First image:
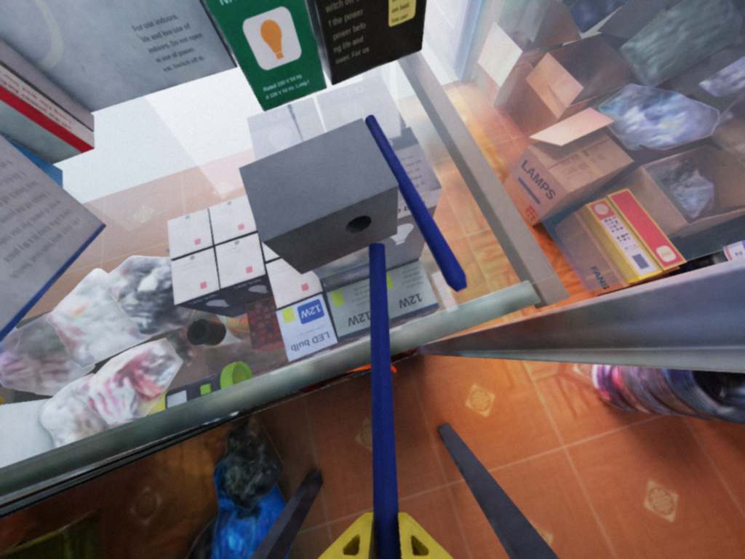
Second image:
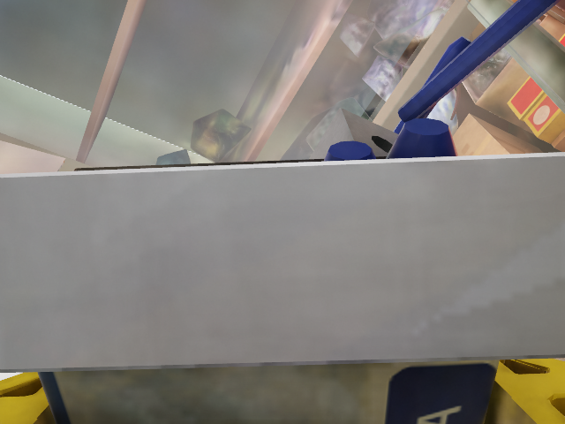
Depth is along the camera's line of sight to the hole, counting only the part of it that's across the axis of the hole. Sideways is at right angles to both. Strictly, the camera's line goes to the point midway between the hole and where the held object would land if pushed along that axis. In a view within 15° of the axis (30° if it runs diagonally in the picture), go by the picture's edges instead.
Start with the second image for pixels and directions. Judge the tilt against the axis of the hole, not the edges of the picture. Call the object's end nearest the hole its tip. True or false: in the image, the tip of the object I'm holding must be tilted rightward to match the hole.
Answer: True
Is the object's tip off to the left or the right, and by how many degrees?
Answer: The left, 13.5°
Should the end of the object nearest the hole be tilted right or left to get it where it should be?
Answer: right
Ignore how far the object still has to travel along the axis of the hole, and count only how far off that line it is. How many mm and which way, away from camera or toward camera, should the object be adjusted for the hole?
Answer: 4.5 mm toward the camera.
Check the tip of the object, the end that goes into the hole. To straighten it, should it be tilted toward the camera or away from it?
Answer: Toward the camera
